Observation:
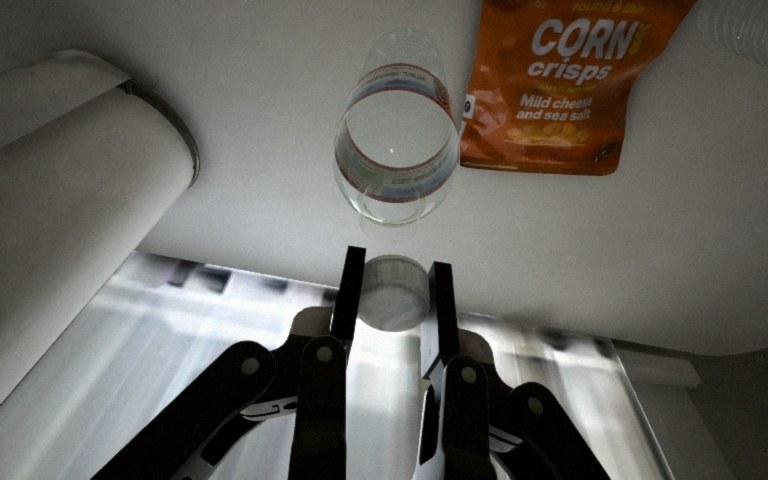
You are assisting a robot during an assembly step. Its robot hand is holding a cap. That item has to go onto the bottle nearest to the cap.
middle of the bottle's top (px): [391, 202]
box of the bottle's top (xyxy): [357, 172, 426, 228]
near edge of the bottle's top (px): [393, 172]
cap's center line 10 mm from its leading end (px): [392, 300]
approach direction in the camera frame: [0.07, -0.69, 0.72]
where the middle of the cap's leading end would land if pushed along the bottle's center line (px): [396, 229]

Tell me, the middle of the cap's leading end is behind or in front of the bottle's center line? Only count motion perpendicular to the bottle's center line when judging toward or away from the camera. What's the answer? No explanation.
behind

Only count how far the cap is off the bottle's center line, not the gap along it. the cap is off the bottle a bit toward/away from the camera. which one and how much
away, 15.5 mm

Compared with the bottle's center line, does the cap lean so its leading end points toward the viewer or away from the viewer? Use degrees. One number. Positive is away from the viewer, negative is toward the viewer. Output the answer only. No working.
6.0
